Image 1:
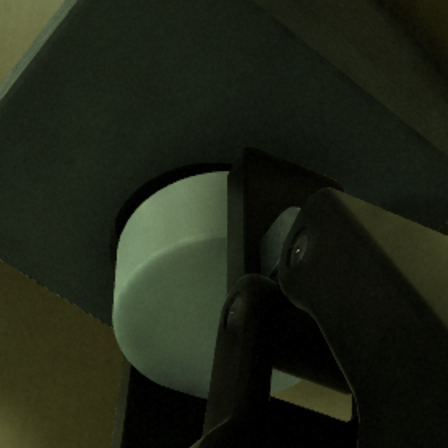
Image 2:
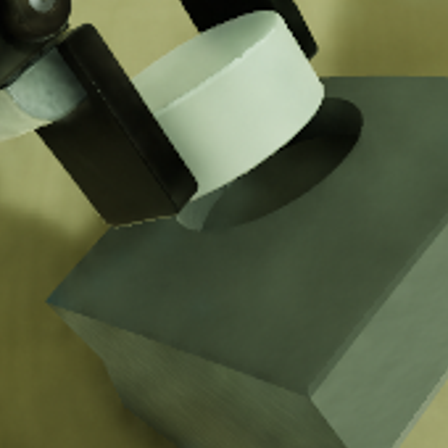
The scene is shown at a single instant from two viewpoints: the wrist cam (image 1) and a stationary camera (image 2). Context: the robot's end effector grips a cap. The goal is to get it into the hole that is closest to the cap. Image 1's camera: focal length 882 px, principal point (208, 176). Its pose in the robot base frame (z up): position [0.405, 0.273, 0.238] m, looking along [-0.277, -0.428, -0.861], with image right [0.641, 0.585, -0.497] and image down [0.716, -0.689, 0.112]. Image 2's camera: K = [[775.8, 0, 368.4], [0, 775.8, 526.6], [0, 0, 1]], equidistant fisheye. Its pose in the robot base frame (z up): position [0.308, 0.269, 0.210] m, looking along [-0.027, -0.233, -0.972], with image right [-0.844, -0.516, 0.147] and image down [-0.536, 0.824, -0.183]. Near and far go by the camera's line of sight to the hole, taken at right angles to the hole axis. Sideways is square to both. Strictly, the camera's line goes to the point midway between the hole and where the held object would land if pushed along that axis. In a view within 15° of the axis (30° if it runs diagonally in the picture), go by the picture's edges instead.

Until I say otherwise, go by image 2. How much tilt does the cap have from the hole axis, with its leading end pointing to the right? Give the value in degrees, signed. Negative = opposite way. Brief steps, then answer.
Leading end at (226, 140)
10 mm back along its center line: (200, 102)
If it were straight, that would be at (201, 103)
The difference has a component of 0.5 px to the left
At about 5.15 px/mm, that's 0.5 / 5.15 = 0.1 mm
Its tail end leans asin(0.1 / 10) = 1° that way, so its leading end points to the right
Answer: +1
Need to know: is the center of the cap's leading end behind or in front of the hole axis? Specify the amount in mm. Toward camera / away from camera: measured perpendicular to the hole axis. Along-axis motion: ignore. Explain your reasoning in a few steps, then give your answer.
Image 2: leading end at (226, 140), hole at (264, 158)
Image 1: leading end at (226, 259), hole at (213, 252)
Let g be the gap along the axis, d the offset away from image 2's camera, and s the offset to the right in image 2
s ≈ -4.7 mm
In image 2 it looks 7.4 mm out along the axis: 0.9 g + 0.44 d + 0.01 s = 7.4
In image 1 it looks 1.2 mm out along the axis: 0.59 g + 0.75 d + 0.29 s = 1.2
Solving: g = 10.7 mm, d = -5.0 mm
Answer: 5.0 mm in front
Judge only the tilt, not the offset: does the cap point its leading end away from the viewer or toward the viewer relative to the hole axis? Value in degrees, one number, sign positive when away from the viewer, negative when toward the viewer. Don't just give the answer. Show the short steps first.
If it were straight, the cap would be seen about 67° from end-on
It's seen about 72° from end-on
Its tail end leans 72 - 67 = 5° away from the viewer, so its leading end points toward the viewer
Answer: -5
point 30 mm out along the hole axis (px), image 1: (212, 347)
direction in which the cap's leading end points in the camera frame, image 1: [-0.02, -0.59, 0.81]
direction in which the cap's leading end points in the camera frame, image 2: [0.42, 0.53, 0.74]
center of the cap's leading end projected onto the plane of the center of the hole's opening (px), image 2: (251, 178)
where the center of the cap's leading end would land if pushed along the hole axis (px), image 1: (226, 229)
